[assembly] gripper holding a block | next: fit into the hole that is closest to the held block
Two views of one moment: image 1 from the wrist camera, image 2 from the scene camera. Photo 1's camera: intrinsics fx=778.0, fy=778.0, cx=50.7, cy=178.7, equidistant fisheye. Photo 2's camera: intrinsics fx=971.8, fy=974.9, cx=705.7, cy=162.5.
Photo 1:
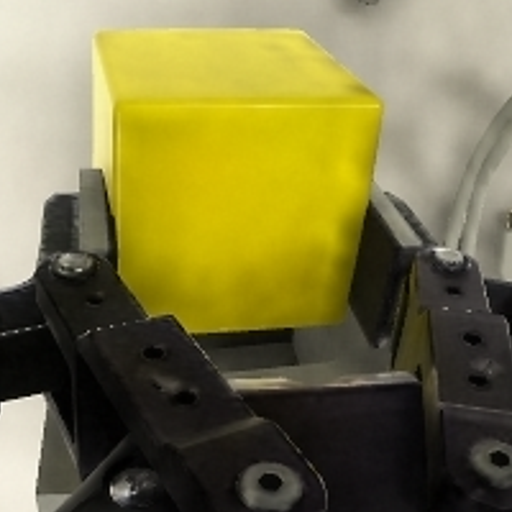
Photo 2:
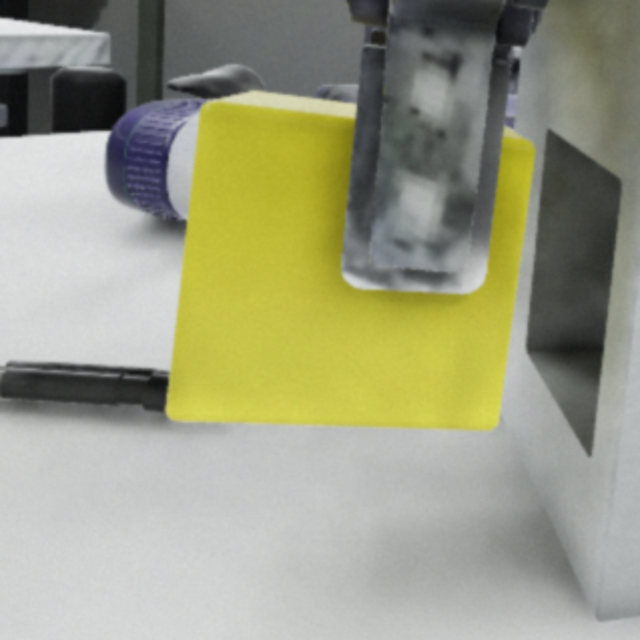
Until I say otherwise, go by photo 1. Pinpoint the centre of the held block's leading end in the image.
(209, 270)

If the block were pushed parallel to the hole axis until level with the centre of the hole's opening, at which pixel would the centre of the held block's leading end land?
(211, 317)

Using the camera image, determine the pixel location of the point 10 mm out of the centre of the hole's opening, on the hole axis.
(208, 273)

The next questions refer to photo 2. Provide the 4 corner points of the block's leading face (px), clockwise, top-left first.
(505, 123), (538, 142), (498, 434), (474, 349)

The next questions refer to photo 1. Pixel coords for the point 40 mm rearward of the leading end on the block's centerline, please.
(222, 104)

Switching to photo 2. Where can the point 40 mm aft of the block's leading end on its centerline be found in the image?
(272, 240)

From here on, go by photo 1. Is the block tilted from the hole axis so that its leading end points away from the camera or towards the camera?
away

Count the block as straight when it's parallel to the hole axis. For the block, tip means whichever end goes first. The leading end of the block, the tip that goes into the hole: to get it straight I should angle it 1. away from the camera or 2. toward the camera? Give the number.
2

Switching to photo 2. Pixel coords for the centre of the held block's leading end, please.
(502, 260)

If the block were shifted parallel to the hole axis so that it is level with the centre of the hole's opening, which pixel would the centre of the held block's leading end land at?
(568, 260)

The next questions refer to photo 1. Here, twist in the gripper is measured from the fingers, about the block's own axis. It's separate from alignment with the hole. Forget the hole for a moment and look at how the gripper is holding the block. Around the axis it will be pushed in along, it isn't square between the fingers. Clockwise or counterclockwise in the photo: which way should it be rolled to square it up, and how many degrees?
clockwise, 3 degrees

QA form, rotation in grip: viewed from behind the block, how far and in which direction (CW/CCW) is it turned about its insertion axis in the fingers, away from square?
3° CCW

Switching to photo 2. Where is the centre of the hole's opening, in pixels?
(566, 277)

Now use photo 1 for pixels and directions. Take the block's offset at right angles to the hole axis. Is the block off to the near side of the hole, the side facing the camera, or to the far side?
near

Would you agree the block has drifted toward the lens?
Yes

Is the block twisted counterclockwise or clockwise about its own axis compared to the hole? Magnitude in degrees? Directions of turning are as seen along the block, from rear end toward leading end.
counterclockwise, 6°

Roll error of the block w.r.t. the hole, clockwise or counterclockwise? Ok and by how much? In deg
counterclockwise, 6°

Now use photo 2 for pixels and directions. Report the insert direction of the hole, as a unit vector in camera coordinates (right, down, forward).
[0.91, 0.04, 0.41]

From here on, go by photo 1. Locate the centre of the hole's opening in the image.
(210, 309)

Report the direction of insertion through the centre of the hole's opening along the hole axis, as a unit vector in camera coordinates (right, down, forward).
[0.13, 0.92, 0.38]

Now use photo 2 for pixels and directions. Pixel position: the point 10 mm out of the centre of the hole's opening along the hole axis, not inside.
(515, 277)

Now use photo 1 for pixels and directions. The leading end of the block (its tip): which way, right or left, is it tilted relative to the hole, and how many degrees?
Left, 7°

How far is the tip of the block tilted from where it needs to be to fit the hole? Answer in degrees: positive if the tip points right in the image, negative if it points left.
-7°

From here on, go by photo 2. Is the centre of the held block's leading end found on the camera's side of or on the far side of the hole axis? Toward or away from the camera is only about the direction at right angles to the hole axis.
camera's side
